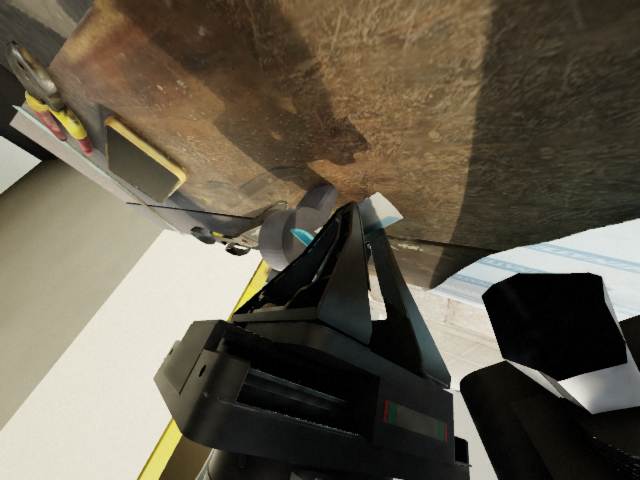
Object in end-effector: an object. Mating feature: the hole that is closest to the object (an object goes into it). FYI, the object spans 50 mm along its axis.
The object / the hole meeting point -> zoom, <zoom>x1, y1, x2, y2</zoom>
<zoom>240, 140, 400, 300</zoom>
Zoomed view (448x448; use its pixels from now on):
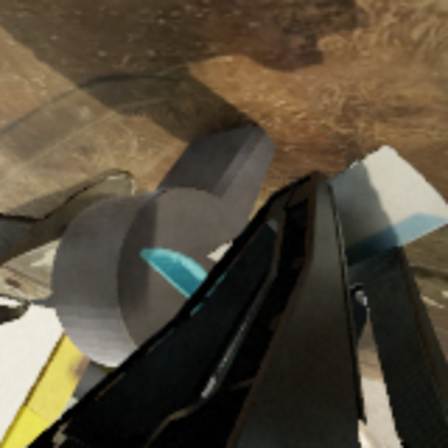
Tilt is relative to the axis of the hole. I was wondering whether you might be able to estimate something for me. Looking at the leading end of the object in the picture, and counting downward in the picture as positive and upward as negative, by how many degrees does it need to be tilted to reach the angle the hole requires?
-21°
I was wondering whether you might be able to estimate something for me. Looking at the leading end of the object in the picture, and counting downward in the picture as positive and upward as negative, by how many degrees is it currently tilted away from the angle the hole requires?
+21°
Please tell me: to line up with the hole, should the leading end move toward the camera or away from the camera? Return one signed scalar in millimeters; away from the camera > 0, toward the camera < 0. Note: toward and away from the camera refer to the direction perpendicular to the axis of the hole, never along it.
-8.7
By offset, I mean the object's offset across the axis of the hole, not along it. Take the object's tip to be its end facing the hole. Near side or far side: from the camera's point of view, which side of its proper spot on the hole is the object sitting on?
Far side
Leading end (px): [243, 279]
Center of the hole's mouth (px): [194, 281]
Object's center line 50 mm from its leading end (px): [423, 180]
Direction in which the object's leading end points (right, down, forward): [-0.65, 0.37, 0.66]
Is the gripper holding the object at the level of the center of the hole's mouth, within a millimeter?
No
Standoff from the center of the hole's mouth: 7.8 mm
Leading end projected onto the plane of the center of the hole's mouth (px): [220, 279]
